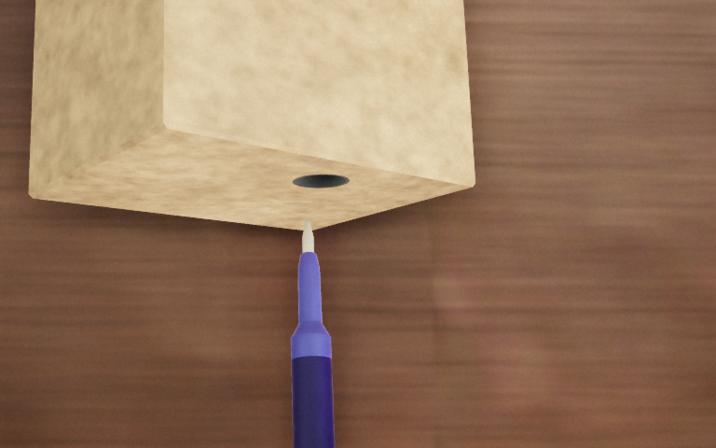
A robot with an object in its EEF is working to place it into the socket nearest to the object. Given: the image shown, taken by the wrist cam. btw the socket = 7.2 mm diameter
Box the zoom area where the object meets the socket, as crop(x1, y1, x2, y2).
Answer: crop(200, 108, 540, 448)
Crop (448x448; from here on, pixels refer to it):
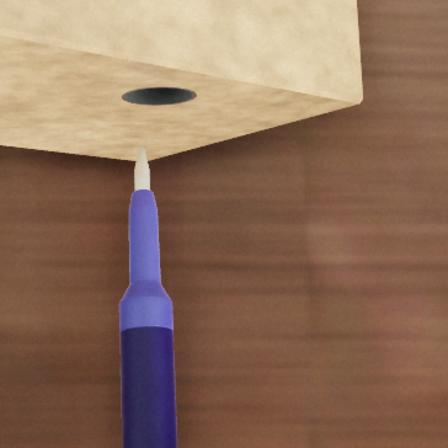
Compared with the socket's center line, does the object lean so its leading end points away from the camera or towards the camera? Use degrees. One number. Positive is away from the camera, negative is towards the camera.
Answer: 11
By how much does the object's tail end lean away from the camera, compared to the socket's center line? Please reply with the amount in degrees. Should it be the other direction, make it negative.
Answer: -11
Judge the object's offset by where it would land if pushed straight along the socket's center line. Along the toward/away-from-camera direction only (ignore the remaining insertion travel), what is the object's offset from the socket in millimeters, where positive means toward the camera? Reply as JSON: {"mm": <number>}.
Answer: {"mm": -2.7}
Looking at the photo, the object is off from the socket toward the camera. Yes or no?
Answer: No
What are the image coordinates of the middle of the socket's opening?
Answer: (159, 96)
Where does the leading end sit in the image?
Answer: (141, 148)
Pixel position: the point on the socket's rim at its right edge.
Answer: (193, 95)
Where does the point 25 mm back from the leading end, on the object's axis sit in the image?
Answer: (147, 382)
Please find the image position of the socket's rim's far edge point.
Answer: (159, 104)
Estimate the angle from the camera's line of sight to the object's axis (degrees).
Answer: 68°
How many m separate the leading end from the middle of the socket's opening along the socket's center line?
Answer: 0.0050 m
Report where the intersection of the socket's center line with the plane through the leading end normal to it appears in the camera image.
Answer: (160, 143)
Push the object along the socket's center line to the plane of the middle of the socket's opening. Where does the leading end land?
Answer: (140, 102)
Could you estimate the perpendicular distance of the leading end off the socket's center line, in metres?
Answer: 0.0034 m
